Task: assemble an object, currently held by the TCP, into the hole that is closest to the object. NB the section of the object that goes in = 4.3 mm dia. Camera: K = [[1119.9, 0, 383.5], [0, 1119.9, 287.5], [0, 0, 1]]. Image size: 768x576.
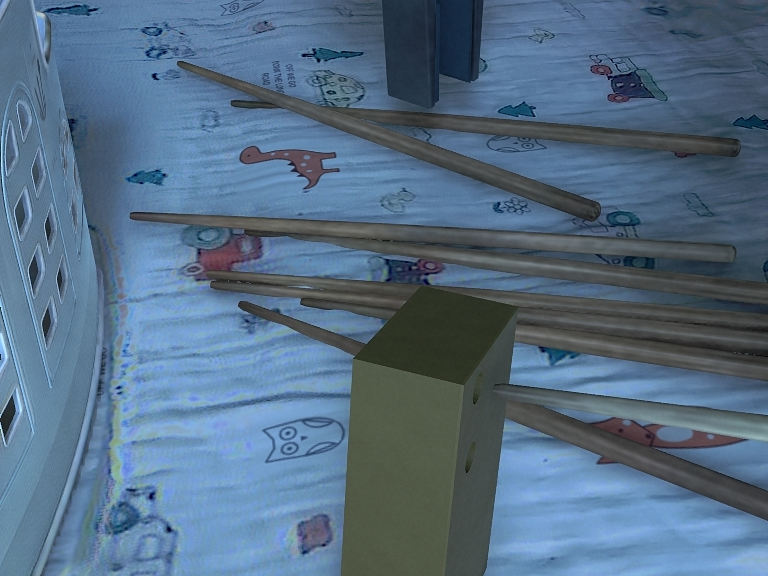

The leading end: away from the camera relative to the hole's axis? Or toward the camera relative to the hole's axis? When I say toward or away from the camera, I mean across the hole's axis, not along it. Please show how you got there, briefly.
Leading end at [494, 389], hole at [477, 388]
Gap along the axis ≈ 3.3 mm
Pushed straight in, it lands at [481, 386]
Its miss has a component of 3.0 px away from the camera
Scale that way ≈ 0.91 px/mm
Offset = 3.0 / 0.91 = 3.3 mm
So: away
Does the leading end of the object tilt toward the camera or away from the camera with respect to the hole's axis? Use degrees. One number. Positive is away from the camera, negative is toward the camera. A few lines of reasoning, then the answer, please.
If it were straight, the object would be seen about 79° from end-on
It's seen about 73° from end-on
Its back end leans 79 - 73 = 6° toward the camera, so its leading end points away from the camera
So: 6
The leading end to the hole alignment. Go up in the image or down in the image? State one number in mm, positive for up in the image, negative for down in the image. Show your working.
Leading end at [494, 389], hole at [477, 388]
Gap along the axis ≈ 3.3 mm
Pushed straight in, it lands at [481, 386]
Its miss has a component of 2.6 px up in the image
Scale that way ≈ 4.27 px/mm
Offset = 2.6 / 4.27 = 0.6 mm
So: -0.6
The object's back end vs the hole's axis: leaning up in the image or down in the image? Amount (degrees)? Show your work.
Leading end at [494, 389]
50 mm back along its center line: [713, 420]
If it were straight, that would be at [711, 441]
The difference has a component of 20.5 px up in the image
At about 4.56 px/mm, that's 20.5 / 4.56 = 4.5 mm
Its back end leans asin(4.5 / 50) = 5° that way, so its leading end points down in the image
So: up, 5°
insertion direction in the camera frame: [-0.93, -0.20, 0.31]
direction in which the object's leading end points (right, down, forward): [-0.92, -0.10, 0.39]
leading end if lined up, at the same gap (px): [491, 391]
